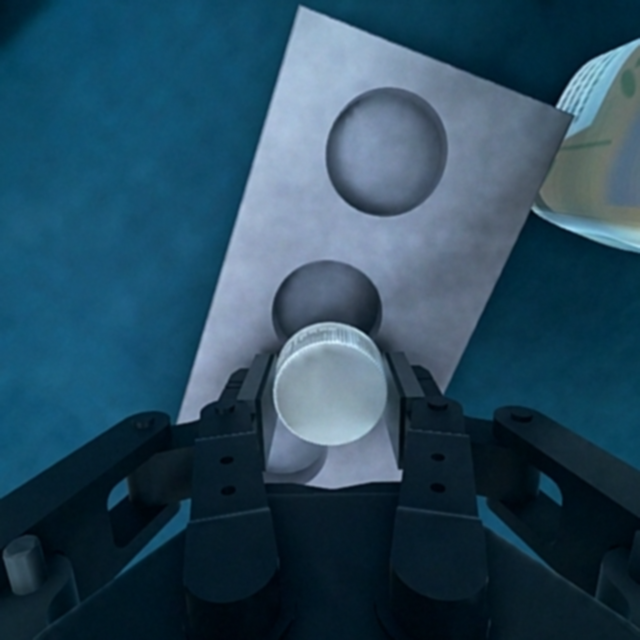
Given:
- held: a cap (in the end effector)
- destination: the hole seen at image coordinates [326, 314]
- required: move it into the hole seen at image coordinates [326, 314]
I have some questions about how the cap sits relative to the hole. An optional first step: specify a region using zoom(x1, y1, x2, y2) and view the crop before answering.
zoom(200, 200, 550, 550)
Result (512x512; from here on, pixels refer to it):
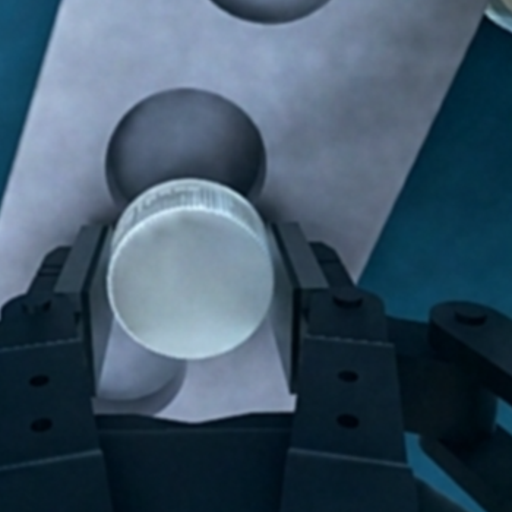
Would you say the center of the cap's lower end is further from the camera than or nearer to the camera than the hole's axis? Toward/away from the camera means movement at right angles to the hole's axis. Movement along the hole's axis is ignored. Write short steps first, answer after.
Leading end at (190, 253), hole at (185, 168)
Gap along the axis ≈ 4.9 mm
Pushed straight in, it lands at (189, 245)
Its miss has a component of 77.8 px further from the camera
Scale that way ≈ 3.99 px/mm
Offset = 77.8 / 3.99 = 19.5 mm
Answer: Further
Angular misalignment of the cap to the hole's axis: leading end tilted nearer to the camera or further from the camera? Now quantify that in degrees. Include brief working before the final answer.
If it were straight, the cap would be seen about 23° from end-on
It's seen about 23° from end-on
Its tail end leans 23 - 23 = 0°
Answer: 0°
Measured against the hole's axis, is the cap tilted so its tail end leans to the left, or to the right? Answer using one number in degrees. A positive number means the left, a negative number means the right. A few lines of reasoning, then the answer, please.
Leading end at (190, 253)
10 mm back along its center line: (190, 271)
If it were straight, that would be at (190, 272)
The difference has a component of 0.7 px to the left
At about 4.55 px/mm, that's 0.7 / 4.55 = 0.2 mm
Its tail end leans asin(0.2 / 10) = 1° that way, so its leading end points to the right
Answer: +1
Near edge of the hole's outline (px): (182, 87)
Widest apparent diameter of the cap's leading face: 157 px
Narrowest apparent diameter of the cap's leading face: 145 px
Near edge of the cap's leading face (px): (187, 178)
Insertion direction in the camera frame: [0.00, -0.29, 0.96]
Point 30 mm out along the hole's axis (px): (187, 212)
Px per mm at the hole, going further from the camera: 4.1
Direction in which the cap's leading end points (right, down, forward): [0.02, -0.28, 0.96]
